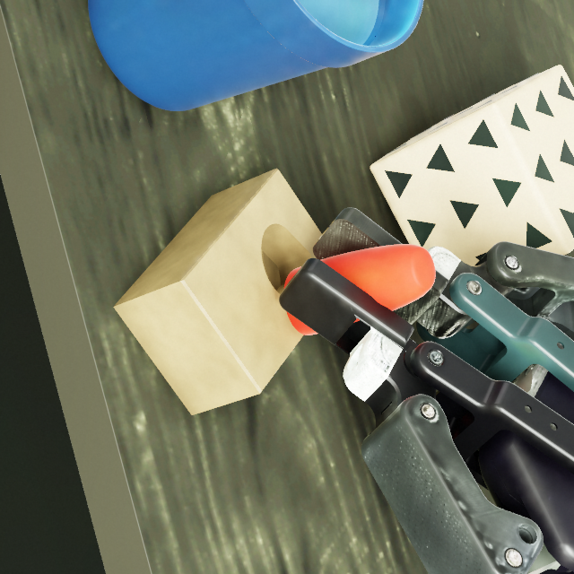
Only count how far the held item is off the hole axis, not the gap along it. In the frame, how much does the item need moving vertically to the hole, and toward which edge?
13.9 mm, toward the top edge

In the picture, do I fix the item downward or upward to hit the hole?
Fix it upward in the picture.

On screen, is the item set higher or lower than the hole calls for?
lower

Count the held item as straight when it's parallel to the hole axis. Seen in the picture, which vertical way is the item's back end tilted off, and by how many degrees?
Down, 2°

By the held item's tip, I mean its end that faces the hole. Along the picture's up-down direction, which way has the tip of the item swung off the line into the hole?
Upward

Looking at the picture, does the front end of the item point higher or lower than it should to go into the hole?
higher

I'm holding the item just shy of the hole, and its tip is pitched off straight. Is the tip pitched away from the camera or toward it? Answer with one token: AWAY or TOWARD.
AWAY

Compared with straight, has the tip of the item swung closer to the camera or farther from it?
farther

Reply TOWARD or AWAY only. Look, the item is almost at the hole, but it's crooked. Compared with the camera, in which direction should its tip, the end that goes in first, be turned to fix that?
TOWARD

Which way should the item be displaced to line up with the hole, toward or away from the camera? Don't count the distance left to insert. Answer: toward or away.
toward

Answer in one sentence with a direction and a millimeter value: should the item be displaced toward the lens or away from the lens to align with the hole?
It should be displaced 1.1 mm toward the lens.

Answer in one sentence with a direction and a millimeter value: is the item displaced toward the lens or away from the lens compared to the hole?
It is displaced 1.1 mm away from the lens.
